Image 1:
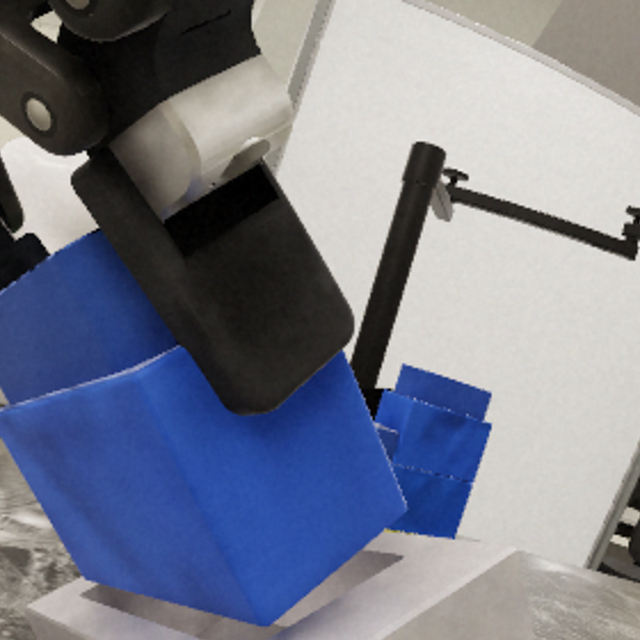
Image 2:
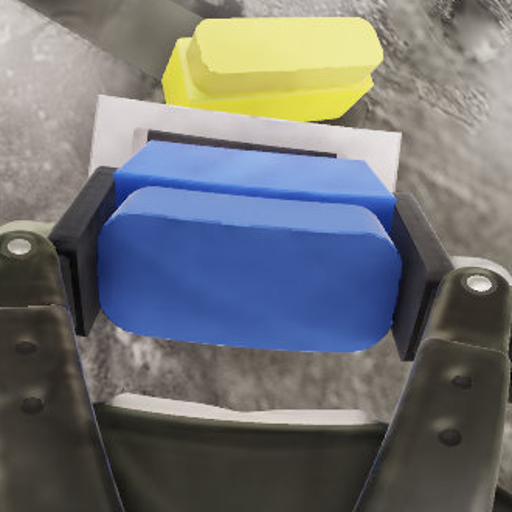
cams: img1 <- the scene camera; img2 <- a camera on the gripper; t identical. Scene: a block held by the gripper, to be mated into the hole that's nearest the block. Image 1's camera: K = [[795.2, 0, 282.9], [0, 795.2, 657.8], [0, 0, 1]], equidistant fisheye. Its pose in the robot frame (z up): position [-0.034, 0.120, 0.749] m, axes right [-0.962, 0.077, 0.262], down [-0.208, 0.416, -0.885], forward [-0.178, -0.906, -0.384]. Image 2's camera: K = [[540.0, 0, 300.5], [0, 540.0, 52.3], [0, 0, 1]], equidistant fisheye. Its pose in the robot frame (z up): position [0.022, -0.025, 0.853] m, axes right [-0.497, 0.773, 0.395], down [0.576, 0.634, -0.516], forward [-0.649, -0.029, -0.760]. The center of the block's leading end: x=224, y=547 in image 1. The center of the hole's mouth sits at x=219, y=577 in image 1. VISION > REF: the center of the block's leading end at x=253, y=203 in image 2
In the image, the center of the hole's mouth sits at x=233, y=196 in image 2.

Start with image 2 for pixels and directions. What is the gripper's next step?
Tilt the block's rear end 9 degrees toward the top of the picture, pivoting on its leading end. Move the block 6.1 mm to the left and 1.1 mm toward the top of the picture. Then guide it straight in.
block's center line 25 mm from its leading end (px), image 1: x=158, y=420
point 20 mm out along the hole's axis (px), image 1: x=183, y=475
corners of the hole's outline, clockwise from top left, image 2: x=134, y=126, x=347, y=154, x=334, y=261, x=122, y=234
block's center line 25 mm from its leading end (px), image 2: x=251, y=234
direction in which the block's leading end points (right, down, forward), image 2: [-0.06, -0.03, 1.00]
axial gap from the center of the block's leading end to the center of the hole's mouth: 6.7 mm
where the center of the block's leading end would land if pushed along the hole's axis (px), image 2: x=253, y=200
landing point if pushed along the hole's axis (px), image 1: x=235, y=581
